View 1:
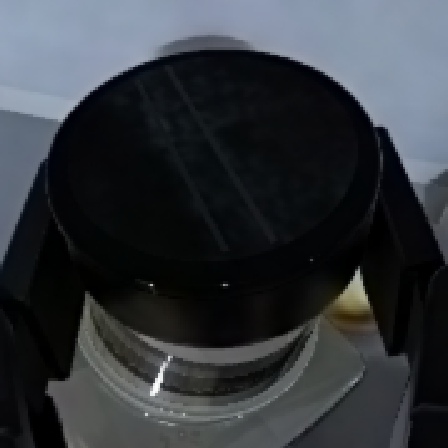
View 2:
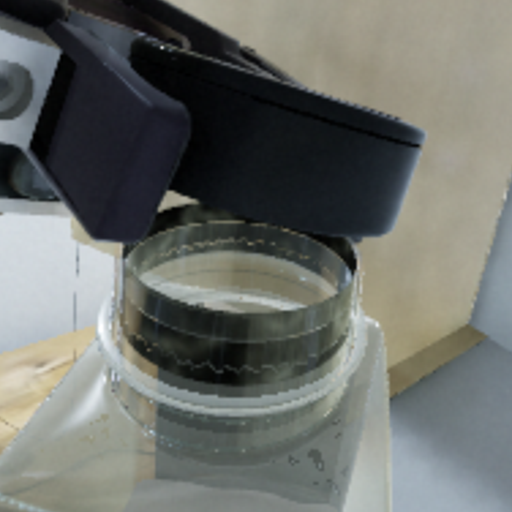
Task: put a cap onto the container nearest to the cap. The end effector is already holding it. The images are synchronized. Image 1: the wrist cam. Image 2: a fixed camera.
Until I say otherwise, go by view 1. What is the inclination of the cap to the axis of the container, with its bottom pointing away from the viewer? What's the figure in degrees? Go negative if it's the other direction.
3.8
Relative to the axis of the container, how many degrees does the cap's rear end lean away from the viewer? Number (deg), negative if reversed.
-3.8
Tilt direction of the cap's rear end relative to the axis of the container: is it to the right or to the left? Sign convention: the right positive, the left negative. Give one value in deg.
-13.6
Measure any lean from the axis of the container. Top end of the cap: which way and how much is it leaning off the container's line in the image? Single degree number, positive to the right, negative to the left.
-13.6°
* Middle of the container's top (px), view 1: [211, 261]
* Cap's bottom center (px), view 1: [217, 217]
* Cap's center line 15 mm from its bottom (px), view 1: [212, 160]
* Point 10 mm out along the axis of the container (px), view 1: [220, 232]
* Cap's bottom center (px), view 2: [257, 183]
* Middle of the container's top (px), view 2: [244, 246]
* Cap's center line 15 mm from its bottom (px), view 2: [280, 107]
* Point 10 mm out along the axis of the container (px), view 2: [248, 200]
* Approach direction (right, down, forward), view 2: [-0.14, 0.91, 0.38]
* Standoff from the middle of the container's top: 13.6 mm
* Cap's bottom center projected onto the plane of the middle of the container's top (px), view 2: [251, 245]
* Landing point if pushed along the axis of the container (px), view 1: [204, 258]
